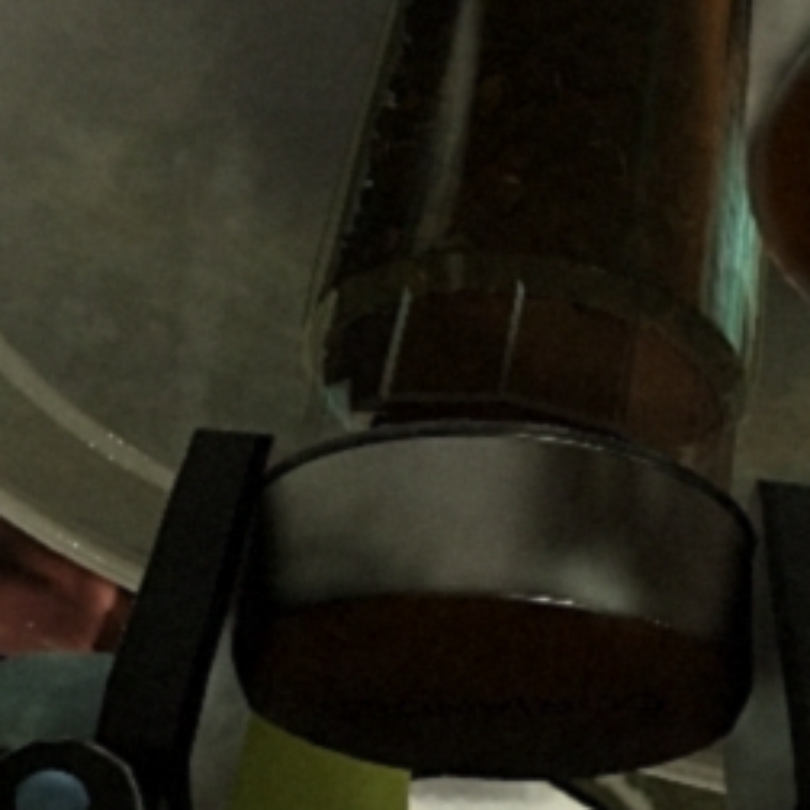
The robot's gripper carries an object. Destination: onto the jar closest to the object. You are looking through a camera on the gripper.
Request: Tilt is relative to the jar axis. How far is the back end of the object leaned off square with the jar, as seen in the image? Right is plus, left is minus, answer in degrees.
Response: 5°

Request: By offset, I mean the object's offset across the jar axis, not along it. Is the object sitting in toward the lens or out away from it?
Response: out
